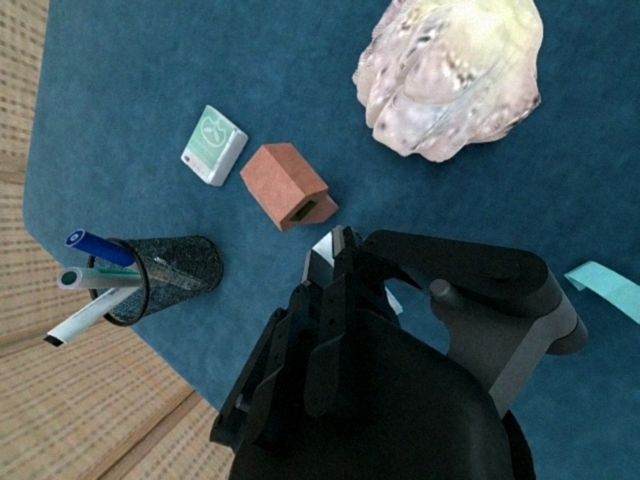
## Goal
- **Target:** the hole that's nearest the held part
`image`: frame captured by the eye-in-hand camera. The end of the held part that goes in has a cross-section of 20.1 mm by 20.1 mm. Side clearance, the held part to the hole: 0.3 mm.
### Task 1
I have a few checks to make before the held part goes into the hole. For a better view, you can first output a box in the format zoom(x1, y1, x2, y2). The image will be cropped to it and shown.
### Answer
zoom(260, 160, 360, 260)
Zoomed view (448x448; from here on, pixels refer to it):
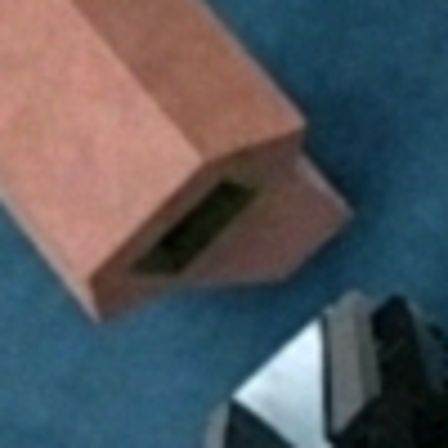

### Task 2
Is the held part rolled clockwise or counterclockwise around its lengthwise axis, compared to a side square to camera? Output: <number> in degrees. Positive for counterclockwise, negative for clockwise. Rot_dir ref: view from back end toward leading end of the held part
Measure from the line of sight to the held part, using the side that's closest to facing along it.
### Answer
20

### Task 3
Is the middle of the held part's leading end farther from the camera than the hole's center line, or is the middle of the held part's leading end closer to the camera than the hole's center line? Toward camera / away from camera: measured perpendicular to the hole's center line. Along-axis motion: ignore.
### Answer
Farther

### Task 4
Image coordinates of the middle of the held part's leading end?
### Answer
[290, 341]

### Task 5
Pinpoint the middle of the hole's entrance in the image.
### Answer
[199, 230]

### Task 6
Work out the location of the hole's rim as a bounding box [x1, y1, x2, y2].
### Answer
[126, 178, 263, 273]

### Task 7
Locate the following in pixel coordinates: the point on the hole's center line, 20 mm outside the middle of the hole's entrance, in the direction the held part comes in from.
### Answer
[276, 324]

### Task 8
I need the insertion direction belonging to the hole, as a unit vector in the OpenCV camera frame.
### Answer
[-0.63, -0.77, 0.13]

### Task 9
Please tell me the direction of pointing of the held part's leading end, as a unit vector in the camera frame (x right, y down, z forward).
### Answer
[-0.63, -0.77, 0.13]

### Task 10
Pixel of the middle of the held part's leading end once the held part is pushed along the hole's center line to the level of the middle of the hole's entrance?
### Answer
[208, 241]

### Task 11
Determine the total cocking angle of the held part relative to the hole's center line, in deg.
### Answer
0 deg
